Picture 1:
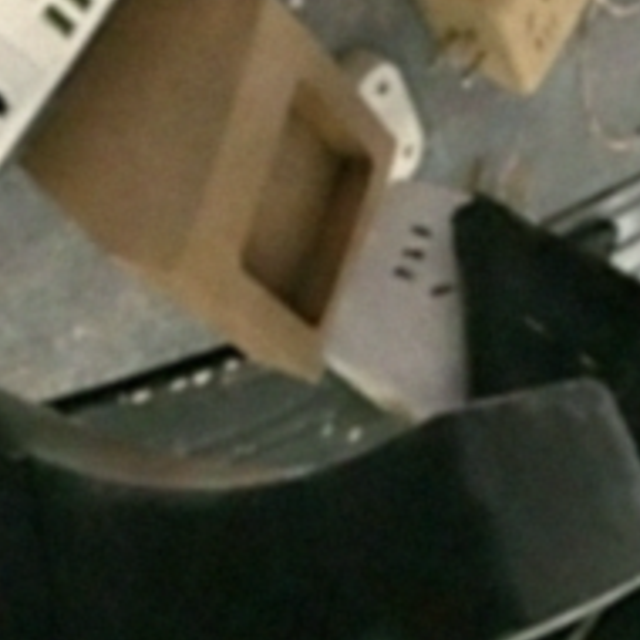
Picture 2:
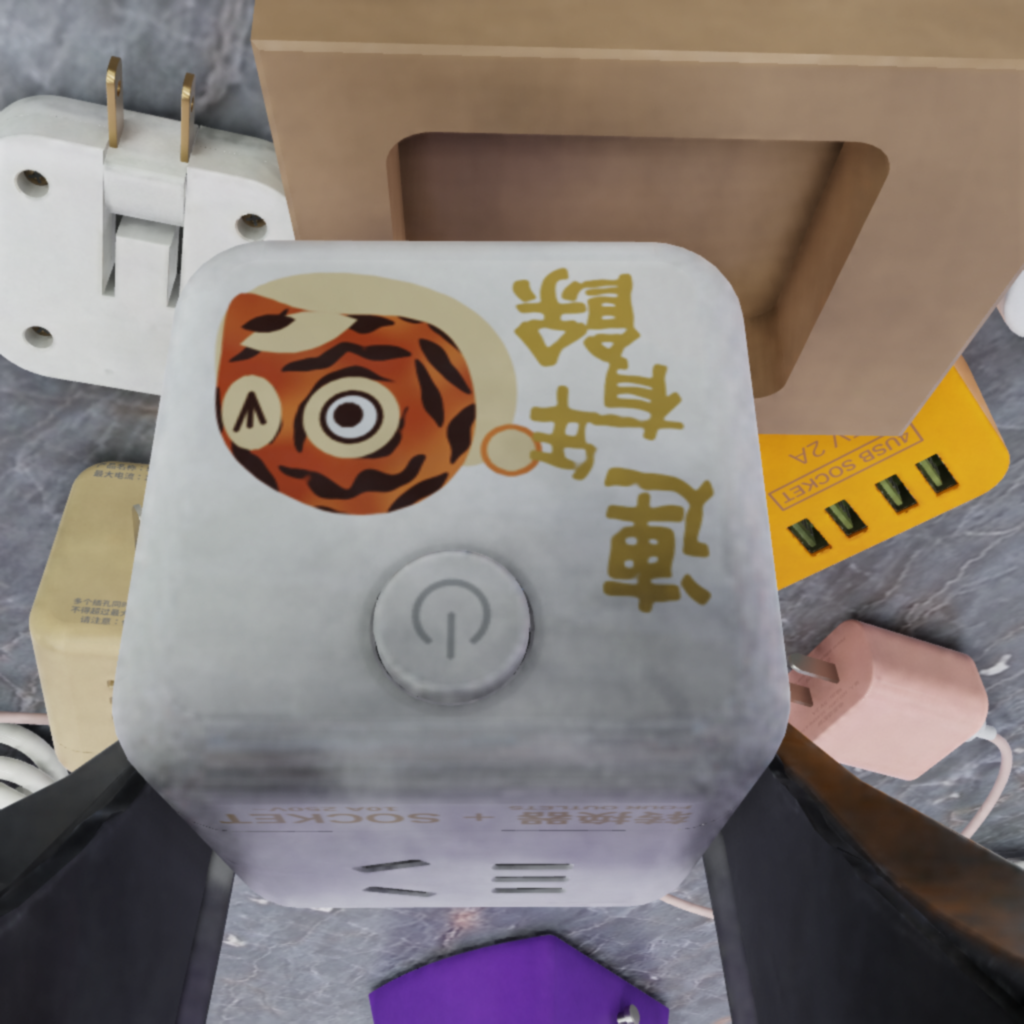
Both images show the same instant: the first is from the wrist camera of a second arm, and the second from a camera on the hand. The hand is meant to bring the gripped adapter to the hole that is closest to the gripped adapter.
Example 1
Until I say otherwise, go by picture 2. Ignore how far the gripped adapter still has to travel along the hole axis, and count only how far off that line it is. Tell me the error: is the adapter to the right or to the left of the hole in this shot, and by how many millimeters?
To the left, 19.8 millimeters
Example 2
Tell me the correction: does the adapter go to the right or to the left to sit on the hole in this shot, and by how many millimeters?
To the right, 19.8 millimeters
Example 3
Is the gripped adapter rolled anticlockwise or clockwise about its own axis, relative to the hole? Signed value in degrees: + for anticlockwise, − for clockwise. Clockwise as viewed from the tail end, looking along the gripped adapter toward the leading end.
+1.1
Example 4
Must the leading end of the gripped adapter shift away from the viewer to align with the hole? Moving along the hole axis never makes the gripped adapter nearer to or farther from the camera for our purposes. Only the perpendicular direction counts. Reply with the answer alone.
Yes
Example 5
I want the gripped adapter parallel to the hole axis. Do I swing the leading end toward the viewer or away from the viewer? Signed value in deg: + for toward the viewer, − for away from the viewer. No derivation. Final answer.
+4.4
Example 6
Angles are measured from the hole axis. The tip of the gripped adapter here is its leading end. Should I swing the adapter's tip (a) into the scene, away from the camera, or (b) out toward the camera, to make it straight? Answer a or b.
b
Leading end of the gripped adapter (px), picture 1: (381, 292)
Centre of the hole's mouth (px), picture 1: (312, 209)
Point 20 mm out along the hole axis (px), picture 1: (361, 219)
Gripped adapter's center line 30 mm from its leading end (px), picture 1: (455, 320)
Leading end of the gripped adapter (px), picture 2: (466, 382)
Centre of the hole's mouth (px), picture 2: (615, 288)
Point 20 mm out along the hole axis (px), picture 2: (620, 412)
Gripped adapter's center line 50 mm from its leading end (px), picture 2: (460, 787)
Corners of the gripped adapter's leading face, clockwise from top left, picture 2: (221, 228), (697, 231), (638, 491), (300, 490)
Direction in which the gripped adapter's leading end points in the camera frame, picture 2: [-0.01, -0.88, 0.47]
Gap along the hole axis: 24.2 mm
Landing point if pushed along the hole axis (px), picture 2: (469, 221)
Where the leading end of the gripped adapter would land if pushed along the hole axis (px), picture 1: (323, 276)
